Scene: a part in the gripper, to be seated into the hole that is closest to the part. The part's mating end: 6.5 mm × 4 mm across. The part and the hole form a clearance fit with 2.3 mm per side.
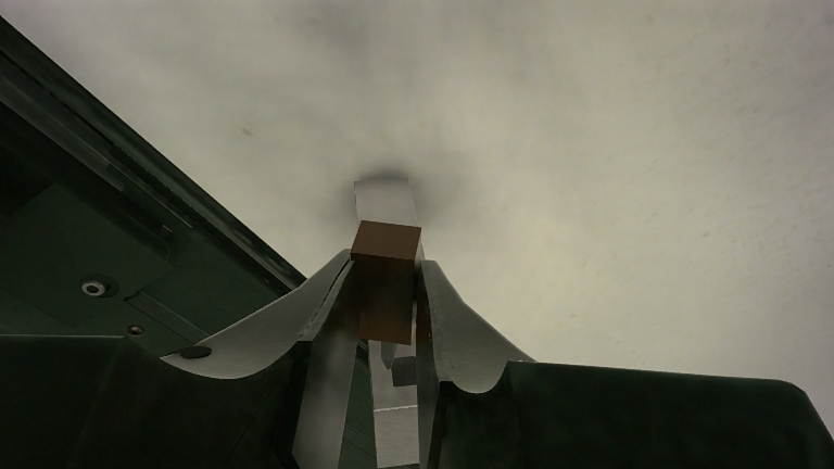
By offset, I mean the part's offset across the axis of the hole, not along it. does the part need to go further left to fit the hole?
no

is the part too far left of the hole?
yes

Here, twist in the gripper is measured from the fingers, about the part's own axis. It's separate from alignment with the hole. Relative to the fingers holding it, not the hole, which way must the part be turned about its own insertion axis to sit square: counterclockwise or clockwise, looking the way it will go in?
Counterclockwise

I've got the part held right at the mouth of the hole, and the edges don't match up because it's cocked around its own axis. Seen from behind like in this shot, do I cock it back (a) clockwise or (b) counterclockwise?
b
